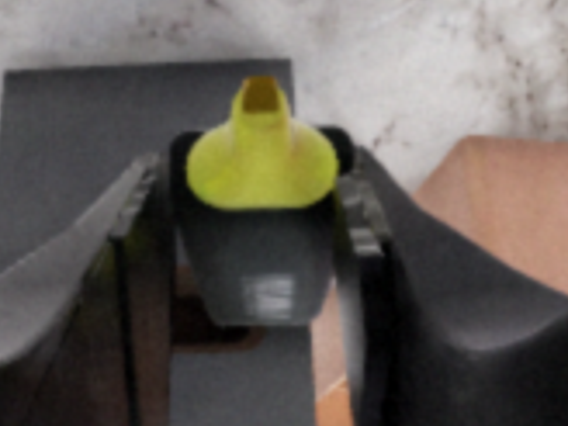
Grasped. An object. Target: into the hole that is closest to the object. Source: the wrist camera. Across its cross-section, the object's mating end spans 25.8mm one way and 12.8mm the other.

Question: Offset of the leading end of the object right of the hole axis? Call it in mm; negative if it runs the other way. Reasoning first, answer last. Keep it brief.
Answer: Leading end at [264, 300], hole at [181, 308]
Gap along the axis ≈ 0.3 mm
Pushed straight in, it lands at [264, 300]
Its miss has a component of 83.0 px right
Scale that way ≈ 4.46 px/mm
Offset = 83.0 / 4.46 = 18.6 mm
Answer: 18.6
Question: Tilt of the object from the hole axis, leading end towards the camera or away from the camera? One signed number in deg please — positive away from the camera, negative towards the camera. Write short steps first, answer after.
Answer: Leading end at [264, 300]
50 mm back along its center line: [263, 223]
If it were straight, that would be at [262, 208]
The difference has a component of 14.7 px towards the camera
At about 5.31 px/mm, that's 14.7 / 5.31 = 2.8 mm
Its back end leans asin(2.8 / 50) = 3° that way, so its leading end points away from the camera
Answer: 3
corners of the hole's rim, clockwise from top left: [116, 275], [248, 270], [251, 343], [114, 347]
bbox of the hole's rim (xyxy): [114, 270, 251, 347]
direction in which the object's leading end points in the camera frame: [-0.01, 0.46, 0.89]
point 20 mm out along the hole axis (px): [172, 278]
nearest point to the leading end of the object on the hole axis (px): [181, 308]
